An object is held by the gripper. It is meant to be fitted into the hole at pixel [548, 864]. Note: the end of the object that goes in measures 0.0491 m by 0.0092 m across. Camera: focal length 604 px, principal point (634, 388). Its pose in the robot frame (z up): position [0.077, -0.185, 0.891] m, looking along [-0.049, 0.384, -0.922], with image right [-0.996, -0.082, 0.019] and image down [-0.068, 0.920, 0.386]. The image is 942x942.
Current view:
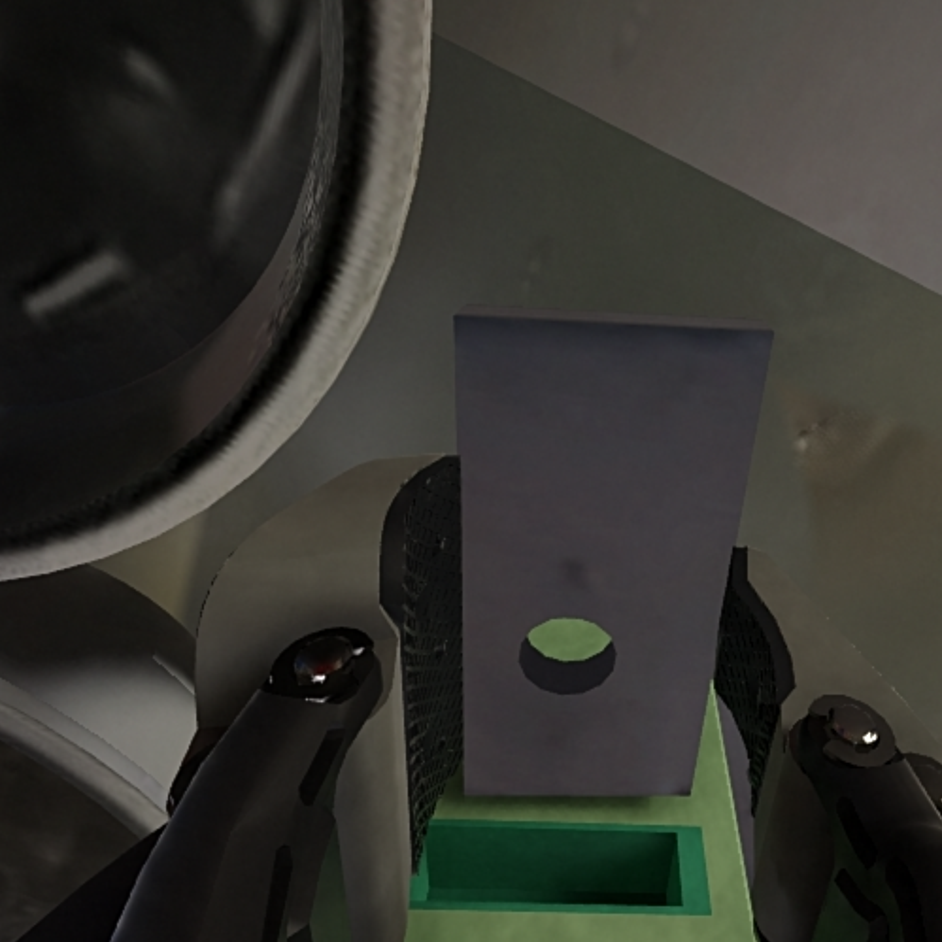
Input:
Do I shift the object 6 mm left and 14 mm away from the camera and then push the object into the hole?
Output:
No. That move goes the wrong way. Swing the object's rear end 3° toward the camera, pivoting on its leading end. Move the object 6 mm left and 14 mm toward the camera. Then slide it straight in.

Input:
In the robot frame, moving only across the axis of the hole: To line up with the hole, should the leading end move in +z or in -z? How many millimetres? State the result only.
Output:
+z, 15 mm

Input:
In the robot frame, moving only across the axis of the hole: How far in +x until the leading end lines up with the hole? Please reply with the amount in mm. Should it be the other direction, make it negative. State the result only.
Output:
5

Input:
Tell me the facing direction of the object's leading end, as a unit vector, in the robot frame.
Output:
[-0.02, 1.00, 0.06]

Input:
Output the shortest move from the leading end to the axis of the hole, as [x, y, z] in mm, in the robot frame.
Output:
[5.1, 0.0, 14.6]
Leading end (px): (579, 775)
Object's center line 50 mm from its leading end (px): (587, 587)
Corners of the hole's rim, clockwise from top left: (423, 825), (676, 832), (682, 906), (402, 900)
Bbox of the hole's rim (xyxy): [402, 825, 682, 906]
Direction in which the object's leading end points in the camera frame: [-0.06, 0.94, 0.33]
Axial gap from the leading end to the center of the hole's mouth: 6 mm
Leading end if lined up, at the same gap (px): (549, 846)
